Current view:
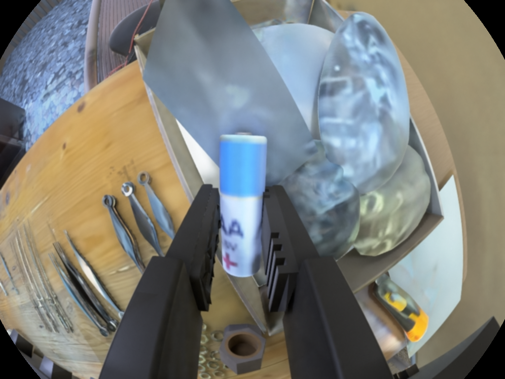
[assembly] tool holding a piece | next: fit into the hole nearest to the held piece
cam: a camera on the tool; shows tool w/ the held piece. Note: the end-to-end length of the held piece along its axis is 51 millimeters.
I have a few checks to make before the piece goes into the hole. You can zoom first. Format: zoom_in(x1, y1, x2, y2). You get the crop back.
zoom_in(120, 89, 410, 379)
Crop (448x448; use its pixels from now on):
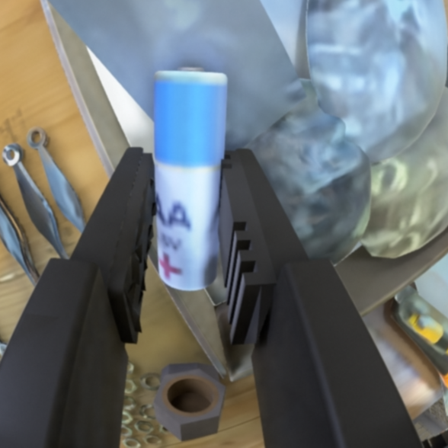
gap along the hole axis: 63.0 mm
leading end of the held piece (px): (188, 275)

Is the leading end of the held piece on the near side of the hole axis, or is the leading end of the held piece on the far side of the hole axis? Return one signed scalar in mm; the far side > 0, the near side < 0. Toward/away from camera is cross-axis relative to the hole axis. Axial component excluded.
-2.3

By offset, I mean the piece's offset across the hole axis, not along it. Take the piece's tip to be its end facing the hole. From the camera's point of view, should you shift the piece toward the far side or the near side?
The far side
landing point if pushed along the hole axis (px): (189, 399)
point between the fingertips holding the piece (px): (188, 180)
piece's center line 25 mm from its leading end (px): (189, 187)
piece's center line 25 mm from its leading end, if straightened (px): (188, 184)

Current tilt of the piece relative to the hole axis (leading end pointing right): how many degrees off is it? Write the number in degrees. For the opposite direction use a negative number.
-0.4
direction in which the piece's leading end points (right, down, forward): [-0.03, 0.96, 0.28]

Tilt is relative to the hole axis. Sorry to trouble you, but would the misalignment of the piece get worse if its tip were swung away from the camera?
Yes

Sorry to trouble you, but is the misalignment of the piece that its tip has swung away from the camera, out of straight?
Yes
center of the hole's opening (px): (190, 395)
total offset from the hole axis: 2.3 mm
